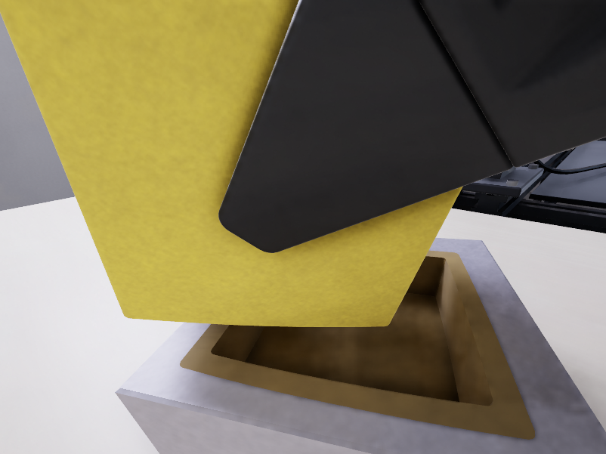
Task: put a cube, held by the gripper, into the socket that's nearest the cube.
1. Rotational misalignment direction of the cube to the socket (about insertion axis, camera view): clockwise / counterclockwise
counterclockwise
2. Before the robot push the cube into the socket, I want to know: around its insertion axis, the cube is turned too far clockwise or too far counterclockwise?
Too far counterclockwise
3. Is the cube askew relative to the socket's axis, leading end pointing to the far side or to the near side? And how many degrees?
8° to the far side
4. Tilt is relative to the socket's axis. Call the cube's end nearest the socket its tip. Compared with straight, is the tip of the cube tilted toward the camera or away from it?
The tip is tilted 8° away from the camera.
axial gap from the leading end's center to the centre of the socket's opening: 11.2 mm
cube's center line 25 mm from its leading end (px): (275, 169)
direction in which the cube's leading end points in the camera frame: [-0.16, 0.74, 0.65]
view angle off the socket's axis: 55°
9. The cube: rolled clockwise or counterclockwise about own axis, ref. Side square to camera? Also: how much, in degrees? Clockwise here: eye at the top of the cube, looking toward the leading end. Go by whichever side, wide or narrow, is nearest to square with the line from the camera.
2° counterclockwise
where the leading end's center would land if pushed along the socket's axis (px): (274, 282)
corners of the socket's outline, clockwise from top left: (288, 245), (446, 256), (499, 411), (203, 356)
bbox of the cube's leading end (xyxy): [118, 199, 392, 331]
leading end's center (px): (269, 251)
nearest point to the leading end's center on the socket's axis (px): (353, 263)
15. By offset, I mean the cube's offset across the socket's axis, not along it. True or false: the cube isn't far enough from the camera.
False
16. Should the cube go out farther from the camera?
No
